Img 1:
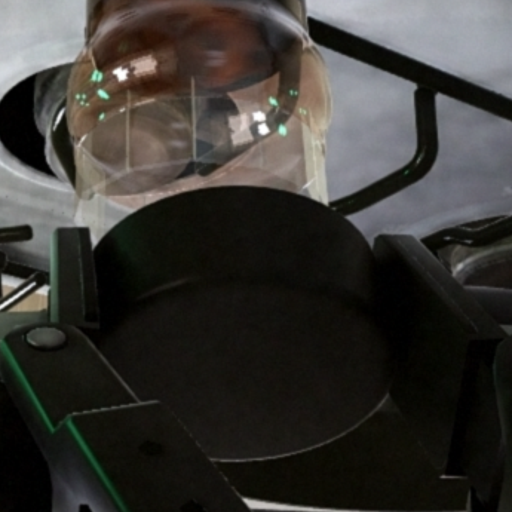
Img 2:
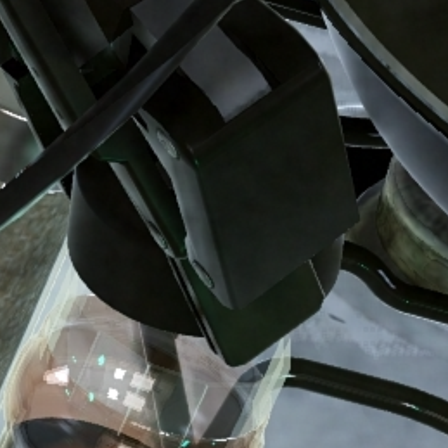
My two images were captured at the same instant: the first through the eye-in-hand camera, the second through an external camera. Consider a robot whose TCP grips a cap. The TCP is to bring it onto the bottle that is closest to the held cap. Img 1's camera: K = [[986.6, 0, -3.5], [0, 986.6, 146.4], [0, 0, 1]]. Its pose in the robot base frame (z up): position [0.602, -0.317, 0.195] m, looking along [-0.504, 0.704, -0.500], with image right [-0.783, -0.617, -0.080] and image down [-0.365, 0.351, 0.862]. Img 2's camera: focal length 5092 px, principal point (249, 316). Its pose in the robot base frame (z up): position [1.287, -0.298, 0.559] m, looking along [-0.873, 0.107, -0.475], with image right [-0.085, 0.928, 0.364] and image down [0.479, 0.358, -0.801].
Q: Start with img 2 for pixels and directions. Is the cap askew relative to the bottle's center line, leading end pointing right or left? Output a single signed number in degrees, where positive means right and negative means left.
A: 13

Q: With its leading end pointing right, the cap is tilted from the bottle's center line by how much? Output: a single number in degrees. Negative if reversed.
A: 13

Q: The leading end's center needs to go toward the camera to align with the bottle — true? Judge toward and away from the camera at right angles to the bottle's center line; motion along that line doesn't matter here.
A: Yes

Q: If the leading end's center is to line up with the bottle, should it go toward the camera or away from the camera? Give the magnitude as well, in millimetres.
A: 6.2 mm toward

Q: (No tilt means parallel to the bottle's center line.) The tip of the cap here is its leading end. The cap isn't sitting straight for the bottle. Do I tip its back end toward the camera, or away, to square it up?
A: Away

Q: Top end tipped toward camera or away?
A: toward
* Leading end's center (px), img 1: (225, 289)
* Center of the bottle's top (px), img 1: (198, 219)
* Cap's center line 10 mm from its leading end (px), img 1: (231, 335)
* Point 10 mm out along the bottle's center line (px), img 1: (199, 271)
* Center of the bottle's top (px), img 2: (180, 315)
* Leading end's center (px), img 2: (204, 248)
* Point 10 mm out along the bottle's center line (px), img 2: (200, 271)
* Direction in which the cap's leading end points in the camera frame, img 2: [-0.10, 0.75, 0.65]
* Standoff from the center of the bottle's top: 11.3 mm
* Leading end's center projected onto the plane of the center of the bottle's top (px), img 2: (181, 298)
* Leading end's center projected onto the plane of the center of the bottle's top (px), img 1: (223, 230)
